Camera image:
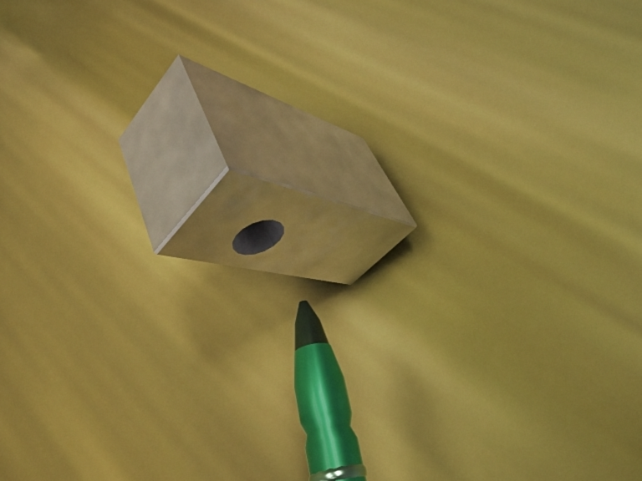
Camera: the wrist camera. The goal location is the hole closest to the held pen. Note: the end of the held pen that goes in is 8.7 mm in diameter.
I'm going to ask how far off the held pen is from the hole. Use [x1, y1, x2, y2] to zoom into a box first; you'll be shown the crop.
[100, 101, 480, 481]
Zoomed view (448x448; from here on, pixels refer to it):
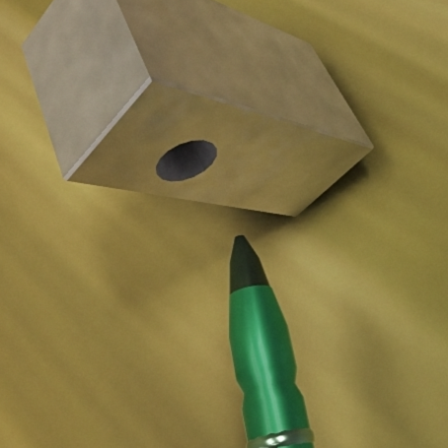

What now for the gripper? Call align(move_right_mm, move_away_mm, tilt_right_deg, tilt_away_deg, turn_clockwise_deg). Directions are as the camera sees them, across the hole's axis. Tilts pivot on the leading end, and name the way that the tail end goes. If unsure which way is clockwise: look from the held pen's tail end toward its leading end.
align(-2.7, -1.9, 12, -4, 0)

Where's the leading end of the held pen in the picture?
(239, 237)

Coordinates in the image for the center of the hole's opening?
(186, 161)

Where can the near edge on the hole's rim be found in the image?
(178, 144)

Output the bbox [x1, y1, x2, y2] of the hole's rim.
[155, 140, 216, 181]

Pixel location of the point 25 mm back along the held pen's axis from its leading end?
(272, 403)

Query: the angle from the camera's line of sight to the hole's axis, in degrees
57 deg

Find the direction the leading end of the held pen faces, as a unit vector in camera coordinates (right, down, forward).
[-0.20, -0.87, 0.45]

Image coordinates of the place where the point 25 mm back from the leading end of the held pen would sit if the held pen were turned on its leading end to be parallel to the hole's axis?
(308, 388)

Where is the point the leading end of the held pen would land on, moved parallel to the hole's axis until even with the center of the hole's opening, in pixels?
(204, 160)
